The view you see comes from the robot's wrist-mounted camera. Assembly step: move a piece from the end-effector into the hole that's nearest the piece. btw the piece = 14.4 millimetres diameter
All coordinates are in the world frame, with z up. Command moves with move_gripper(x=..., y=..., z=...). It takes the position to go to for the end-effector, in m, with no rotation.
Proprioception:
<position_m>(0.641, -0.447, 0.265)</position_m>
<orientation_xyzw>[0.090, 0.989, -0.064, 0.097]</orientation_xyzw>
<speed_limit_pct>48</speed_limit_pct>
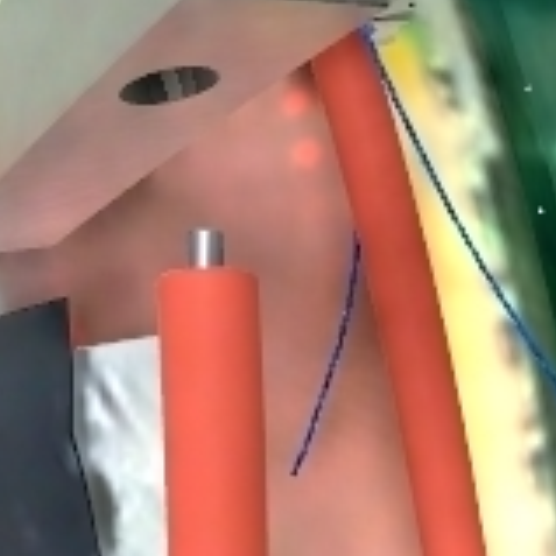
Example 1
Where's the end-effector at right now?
(0.641, -0.447, 0.265)
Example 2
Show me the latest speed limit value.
48%
